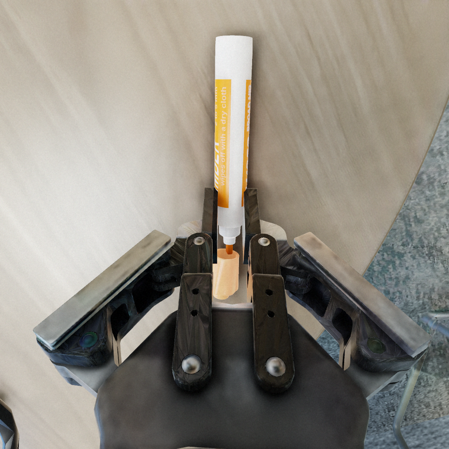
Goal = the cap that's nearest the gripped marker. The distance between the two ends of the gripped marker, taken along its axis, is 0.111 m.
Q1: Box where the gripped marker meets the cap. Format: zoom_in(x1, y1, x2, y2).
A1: zoom_in(180, 170, 280, 270)
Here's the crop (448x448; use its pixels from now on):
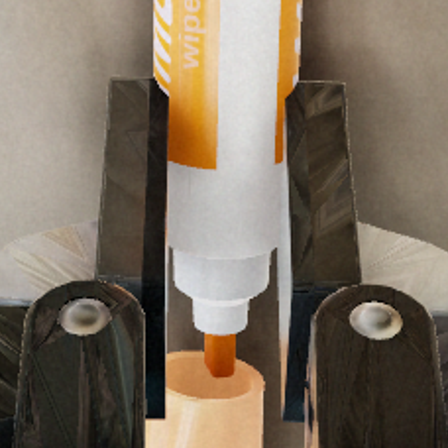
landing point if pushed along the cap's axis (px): (218, 375)
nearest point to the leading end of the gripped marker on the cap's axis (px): (205, 371)
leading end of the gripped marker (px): (219, 371)
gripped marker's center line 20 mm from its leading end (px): (222, 230)
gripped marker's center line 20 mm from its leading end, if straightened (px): (237, 228)
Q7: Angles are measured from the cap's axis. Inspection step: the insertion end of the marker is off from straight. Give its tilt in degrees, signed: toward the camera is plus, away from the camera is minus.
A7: -3°
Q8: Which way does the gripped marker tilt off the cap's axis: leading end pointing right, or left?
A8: right
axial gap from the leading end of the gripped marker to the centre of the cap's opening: 0.6 mm
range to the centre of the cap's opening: 19.6 cm
